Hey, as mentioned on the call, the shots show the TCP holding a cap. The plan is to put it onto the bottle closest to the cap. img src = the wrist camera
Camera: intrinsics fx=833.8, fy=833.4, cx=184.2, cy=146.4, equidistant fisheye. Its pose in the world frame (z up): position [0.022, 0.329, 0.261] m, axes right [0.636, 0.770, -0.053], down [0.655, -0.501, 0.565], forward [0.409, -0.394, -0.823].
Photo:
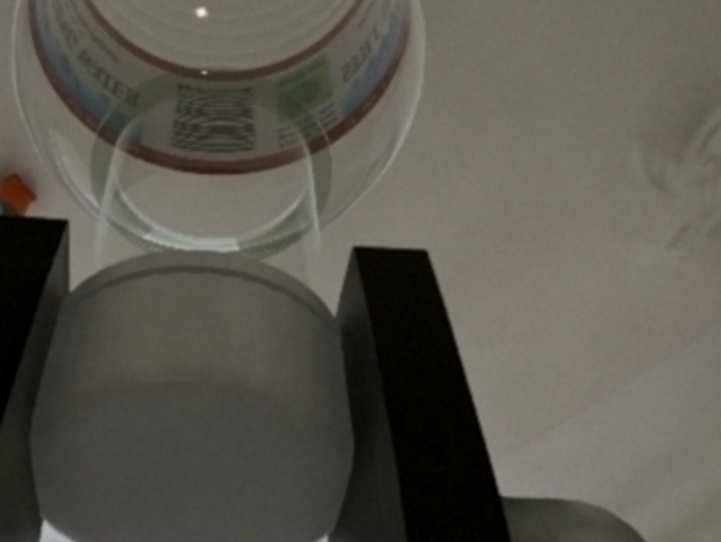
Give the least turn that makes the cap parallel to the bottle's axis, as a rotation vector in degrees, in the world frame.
[4, 4, 0]

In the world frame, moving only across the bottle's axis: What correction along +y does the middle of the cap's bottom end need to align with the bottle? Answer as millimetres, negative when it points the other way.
0.4

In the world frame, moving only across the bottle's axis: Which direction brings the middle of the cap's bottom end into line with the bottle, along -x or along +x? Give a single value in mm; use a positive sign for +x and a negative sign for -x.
0.5

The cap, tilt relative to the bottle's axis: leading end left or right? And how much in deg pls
0 degrees

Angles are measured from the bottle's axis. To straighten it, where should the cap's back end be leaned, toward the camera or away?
It should be leaned away from the camera.

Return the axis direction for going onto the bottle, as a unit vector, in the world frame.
[0.00, 0.00, -1.00]
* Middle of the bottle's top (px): (210, 180)
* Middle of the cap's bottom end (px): (194, 369)
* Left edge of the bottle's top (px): (88, 173)
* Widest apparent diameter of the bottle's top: 244 px
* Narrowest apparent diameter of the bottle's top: 195 px
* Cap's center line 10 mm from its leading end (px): (189, 450)
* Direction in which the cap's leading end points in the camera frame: [0.05, -0.48, 0.88]
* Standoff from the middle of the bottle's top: 29.8 mm
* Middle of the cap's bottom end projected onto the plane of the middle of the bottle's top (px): (205, 179)
